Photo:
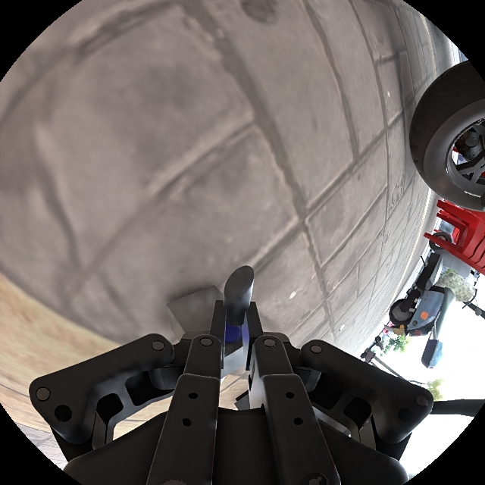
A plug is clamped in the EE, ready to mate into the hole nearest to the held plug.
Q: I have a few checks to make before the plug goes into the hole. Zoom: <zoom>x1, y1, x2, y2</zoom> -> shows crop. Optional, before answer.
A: <zoom>170, 240, 290, 360</zoom>
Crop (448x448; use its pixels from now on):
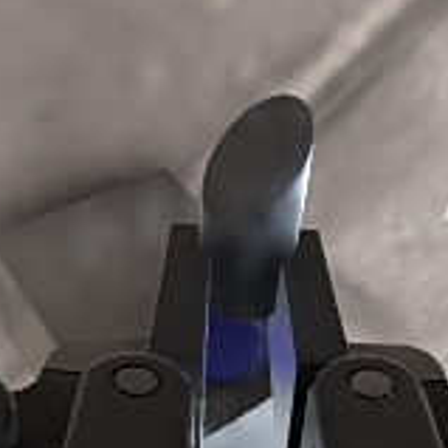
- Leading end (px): (241, 294)
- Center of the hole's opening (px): (218, 343)
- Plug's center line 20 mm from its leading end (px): (250, 206)
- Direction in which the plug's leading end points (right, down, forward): [-0.09, 0.88, 0.47]
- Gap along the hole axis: 12.1 mm
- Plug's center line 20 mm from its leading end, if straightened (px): (252, 207)
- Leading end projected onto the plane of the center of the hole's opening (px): (236, 337)
